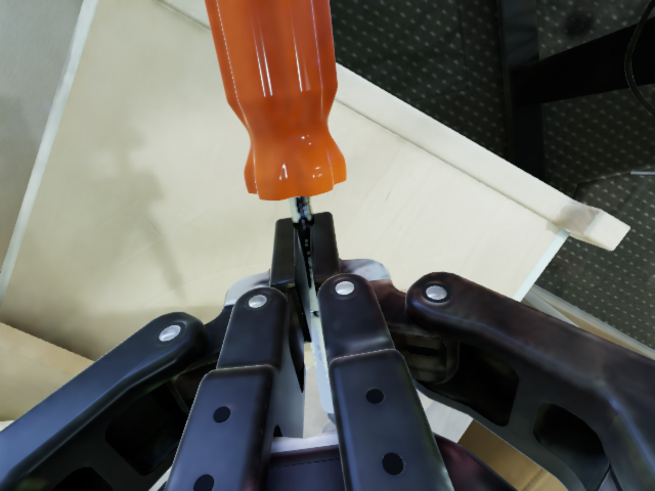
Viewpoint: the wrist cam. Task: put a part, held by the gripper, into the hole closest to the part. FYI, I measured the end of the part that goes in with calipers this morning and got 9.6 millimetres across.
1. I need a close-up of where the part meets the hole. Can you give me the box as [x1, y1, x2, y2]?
[280, 381, 390, 491]
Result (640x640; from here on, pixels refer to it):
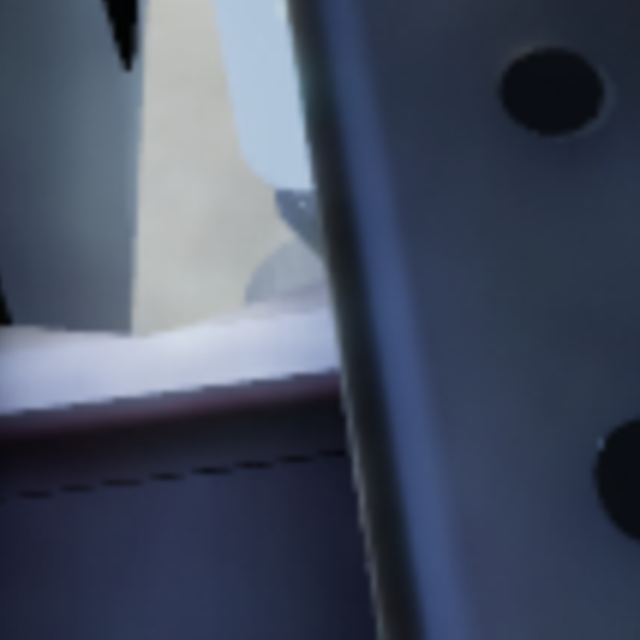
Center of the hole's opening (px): (336, 295)
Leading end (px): (329, 259)
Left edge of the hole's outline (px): (243, 313)
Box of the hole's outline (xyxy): [242, 225, 430, 371]
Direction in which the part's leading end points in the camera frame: [0.12, 0.89, 0.43]
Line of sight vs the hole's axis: 47°
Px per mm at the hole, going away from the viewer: 10.5
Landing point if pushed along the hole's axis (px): (337, 306)
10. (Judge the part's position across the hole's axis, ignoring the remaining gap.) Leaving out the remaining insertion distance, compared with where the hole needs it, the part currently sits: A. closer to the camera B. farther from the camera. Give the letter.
A
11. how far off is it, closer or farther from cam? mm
closer, 1 mm
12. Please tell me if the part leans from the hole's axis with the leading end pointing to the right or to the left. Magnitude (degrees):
0°
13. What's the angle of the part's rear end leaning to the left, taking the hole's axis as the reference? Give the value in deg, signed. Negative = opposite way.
0
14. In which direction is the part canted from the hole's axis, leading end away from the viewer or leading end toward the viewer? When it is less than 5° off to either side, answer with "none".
Away
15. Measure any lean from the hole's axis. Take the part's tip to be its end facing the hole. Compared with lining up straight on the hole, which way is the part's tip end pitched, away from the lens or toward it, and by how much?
Away from the lens, 10°
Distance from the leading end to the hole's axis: 1 mm
